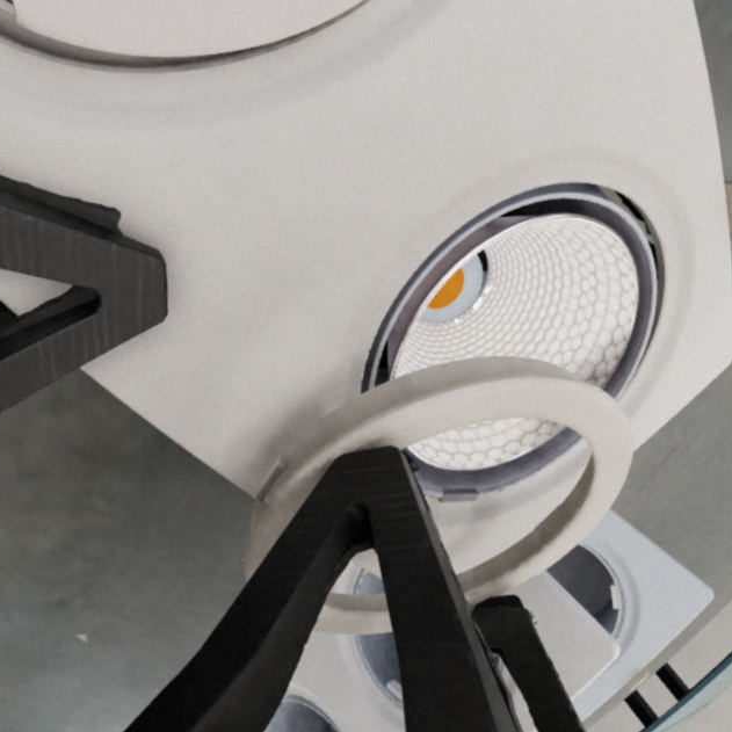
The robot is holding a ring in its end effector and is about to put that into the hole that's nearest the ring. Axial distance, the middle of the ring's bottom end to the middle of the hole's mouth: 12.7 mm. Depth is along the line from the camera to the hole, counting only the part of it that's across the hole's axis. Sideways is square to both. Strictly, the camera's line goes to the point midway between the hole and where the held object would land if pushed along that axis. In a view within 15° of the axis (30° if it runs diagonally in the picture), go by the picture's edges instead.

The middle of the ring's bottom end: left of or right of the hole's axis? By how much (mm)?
Left, 37.0 mm
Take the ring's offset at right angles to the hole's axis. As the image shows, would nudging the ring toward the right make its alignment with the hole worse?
No
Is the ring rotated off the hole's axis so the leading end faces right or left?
Right
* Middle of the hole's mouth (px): (541, 366)
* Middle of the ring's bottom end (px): (437, 499)
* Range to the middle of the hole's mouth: 14.2 cm
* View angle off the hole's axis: 53°
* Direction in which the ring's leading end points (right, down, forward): [-0.33, -0.63, 0.70]
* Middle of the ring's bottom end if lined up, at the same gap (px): (574, 397)
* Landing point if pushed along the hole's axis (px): (411, 461)
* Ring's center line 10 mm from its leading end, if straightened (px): (459, 533)
